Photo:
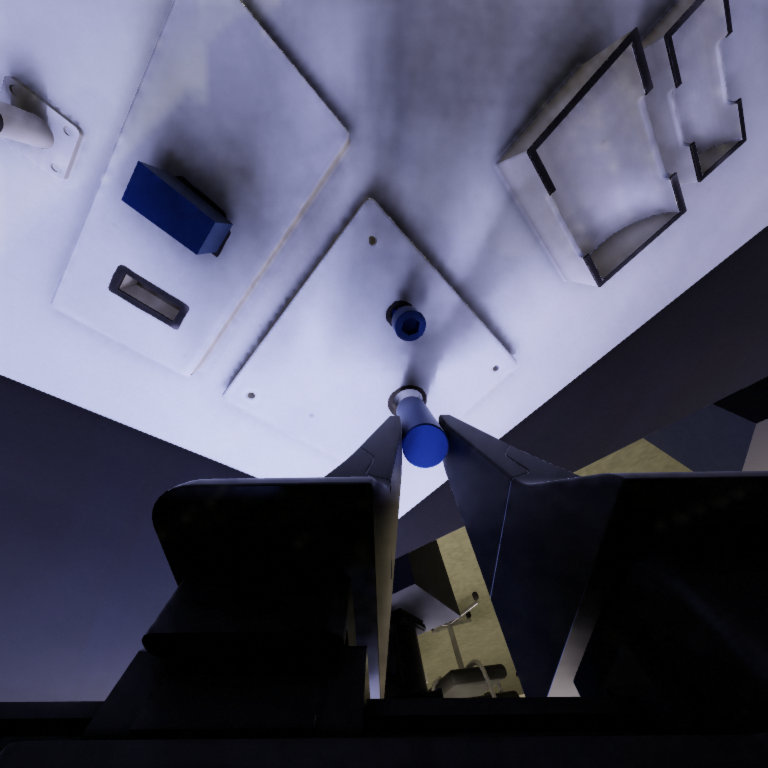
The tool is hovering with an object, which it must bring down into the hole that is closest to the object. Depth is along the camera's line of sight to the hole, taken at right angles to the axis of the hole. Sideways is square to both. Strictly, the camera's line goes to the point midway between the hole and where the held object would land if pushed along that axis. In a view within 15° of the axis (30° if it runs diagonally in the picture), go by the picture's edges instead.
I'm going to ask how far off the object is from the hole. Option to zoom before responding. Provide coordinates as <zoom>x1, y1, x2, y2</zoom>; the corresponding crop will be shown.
<zoom>340, 360, 510, 530</zoom>
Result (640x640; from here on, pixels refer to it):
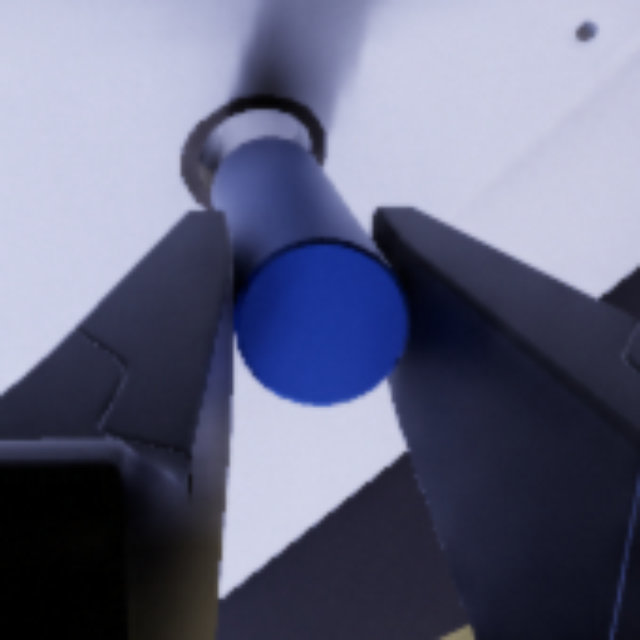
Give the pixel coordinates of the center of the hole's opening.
(255, 159)
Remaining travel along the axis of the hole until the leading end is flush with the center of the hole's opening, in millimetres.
8 mm
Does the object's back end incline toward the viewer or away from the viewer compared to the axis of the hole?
toward
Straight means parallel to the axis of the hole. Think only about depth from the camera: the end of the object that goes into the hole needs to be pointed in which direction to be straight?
Toward the camera
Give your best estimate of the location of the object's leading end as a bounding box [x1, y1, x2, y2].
[211, 135, 326, 247]
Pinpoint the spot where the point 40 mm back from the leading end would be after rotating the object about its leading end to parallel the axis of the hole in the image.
(361, 413)
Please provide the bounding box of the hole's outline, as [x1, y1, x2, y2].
[198, 109, 312, 206]
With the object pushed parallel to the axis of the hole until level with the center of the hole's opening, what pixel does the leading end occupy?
(255, 160)
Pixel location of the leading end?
(268, 192)
